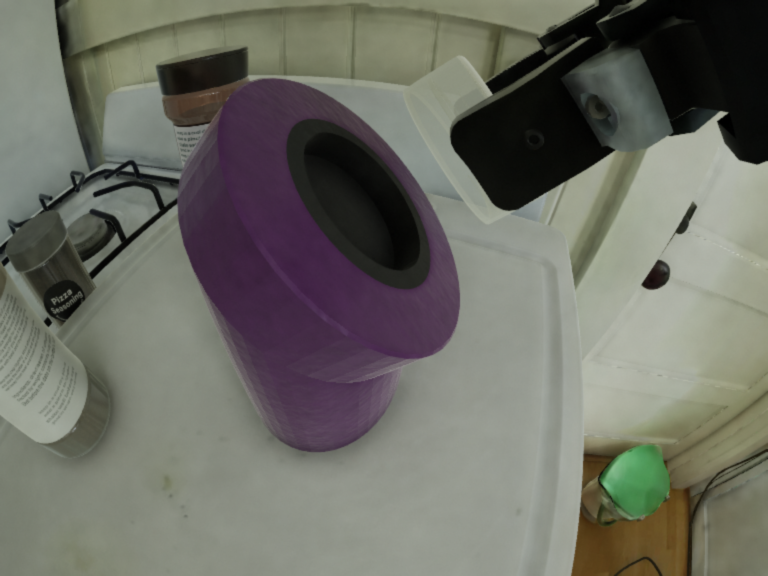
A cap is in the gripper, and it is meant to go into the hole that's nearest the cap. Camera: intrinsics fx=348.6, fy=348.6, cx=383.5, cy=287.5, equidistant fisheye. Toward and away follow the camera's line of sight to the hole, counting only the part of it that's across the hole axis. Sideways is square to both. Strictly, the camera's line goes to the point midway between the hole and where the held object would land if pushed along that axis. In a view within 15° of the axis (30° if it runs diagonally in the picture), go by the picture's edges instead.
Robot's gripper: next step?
Tilt the cap's tail end 3 deg toward the top of the picture, pivoting on its leading end. Shift the cap 4 mm toward the top of the picture and 5 mm toward the viewer. Then push it straight in.

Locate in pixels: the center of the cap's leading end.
(450, 154)

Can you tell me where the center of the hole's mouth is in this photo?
(368, 196)

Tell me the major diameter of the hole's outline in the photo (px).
164

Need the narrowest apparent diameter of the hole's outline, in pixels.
73

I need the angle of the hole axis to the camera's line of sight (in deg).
65

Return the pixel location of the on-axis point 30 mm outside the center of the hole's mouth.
(454, 135)

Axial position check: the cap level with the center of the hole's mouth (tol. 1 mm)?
no

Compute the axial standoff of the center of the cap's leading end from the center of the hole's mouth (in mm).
25

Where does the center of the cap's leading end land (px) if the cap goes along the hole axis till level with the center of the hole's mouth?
(382, 201)

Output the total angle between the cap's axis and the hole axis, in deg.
3
